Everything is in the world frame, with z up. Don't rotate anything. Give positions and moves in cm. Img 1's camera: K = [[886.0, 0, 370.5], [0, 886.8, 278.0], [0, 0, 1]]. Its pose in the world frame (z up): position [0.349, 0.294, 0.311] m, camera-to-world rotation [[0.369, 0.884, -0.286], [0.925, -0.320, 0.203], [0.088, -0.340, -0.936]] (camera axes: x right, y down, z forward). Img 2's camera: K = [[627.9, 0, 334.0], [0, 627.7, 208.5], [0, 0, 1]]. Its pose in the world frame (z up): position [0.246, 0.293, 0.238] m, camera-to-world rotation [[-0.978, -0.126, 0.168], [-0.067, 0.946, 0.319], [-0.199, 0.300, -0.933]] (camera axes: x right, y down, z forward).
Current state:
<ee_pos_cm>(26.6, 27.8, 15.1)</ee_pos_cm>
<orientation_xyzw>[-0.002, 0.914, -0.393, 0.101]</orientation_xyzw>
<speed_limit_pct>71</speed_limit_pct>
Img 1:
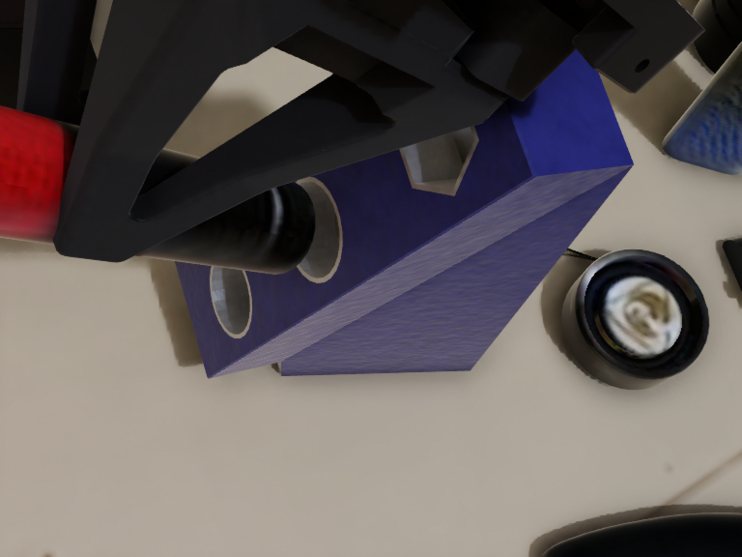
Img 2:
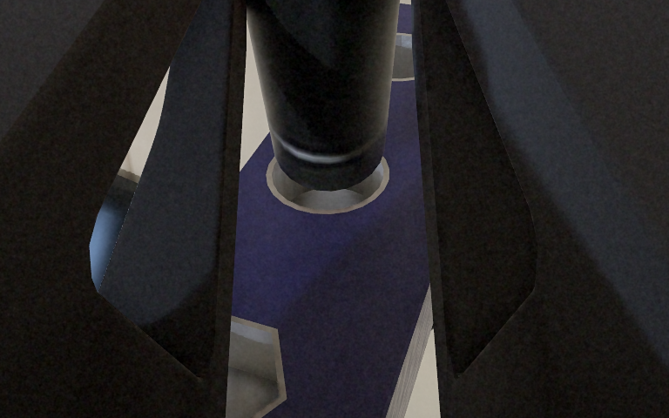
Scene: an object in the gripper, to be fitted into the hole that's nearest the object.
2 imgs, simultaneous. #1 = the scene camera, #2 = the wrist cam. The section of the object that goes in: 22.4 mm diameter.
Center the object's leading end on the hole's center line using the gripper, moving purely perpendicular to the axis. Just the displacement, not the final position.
(0.1, -0.1, -0.1)

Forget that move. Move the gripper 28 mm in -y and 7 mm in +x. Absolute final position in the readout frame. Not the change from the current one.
(27.3, 25.0, 15.1)

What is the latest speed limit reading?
71%
